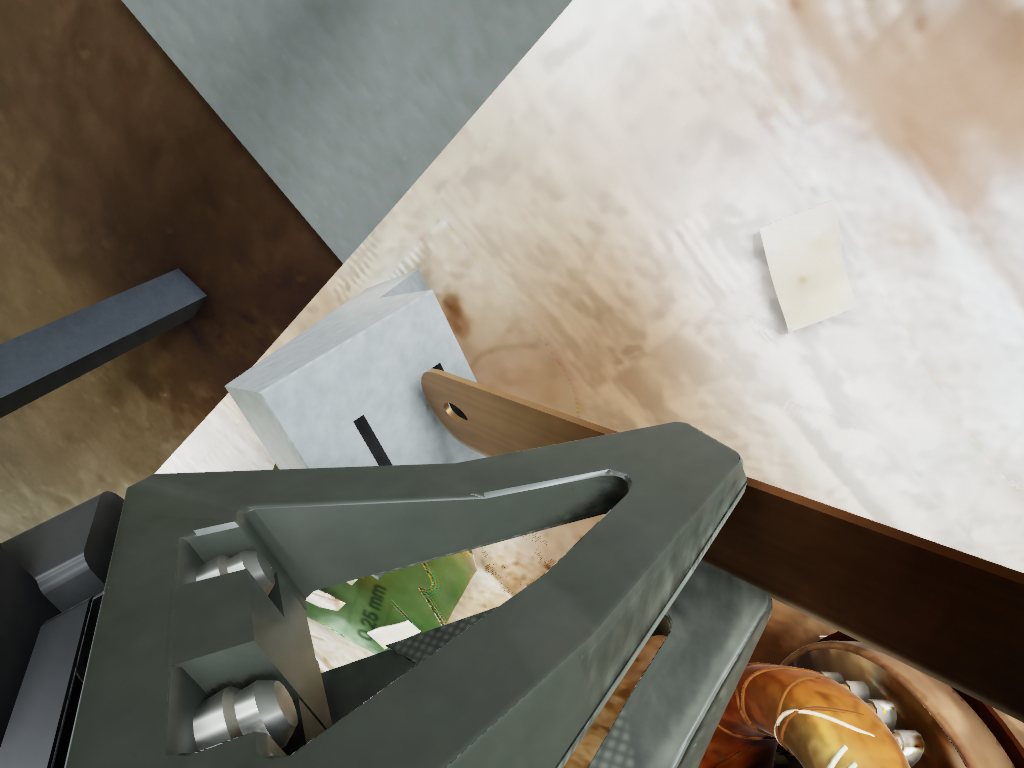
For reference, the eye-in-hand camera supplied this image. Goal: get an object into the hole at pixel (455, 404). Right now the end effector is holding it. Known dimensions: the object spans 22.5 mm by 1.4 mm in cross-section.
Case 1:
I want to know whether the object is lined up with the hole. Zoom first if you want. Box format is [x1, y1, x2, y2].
[300, 280, 570, 550]
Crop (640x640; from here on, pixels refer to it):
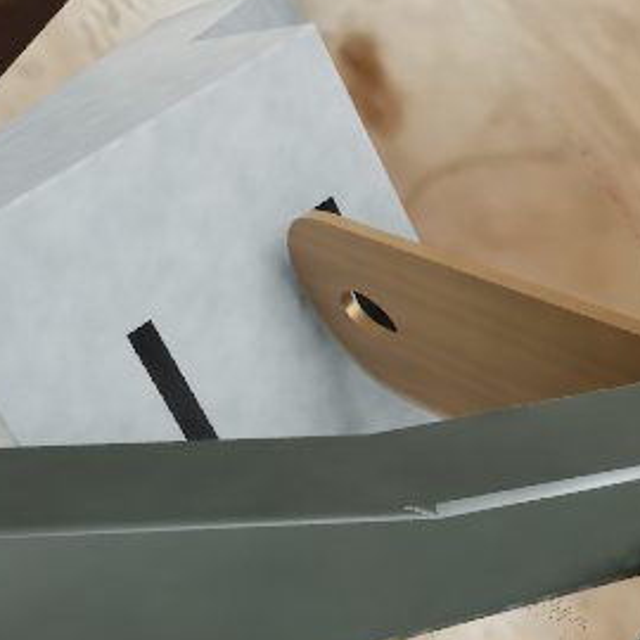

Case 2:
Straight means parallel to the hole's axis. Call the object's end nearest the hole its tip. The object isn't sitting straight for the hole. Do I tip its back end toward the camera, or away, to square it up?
Toward

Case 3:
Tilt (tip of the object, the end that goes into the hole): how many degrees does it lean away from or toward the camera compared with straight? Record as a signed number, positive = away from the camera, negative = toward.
-3.4°

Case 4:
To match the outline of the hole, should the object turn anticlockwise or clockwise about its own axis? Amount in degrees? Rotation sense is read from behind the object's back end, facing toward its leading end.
clockwise, 1.3°

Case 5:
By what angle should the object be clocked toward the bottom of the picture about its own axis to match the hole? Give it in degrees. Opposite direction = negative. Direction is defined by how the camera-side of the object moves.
-1.3

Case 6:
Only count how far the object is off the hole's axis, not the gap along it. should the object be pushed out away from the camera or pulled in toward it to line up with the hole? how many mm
pushed out away from the camera, 9.7 mm

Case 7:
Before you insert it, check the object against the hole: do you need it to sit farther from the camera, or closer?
Farther

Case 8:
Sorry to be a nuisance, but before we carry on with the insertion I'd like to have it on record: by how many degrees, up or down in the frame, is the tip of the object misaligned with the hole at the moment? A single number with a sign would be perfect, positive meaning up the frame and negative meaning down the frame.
+9.1°
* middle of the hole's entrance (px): (368,295)
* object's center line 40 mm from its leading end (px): (550,387)
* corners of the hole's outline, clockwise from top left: (311,209), (332,195), (422,375), (403,390)
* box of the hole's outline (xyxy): [311, 195, 422, 390]
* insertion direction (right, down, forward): [-0.62, -0.04, 0.79]
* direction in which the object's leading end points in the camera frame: [-0.63, -0.21, 0.75]
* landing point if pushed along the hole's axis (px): (293,281)
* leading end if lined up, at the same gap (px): (380,296)
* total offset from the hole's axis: 9.7 mm
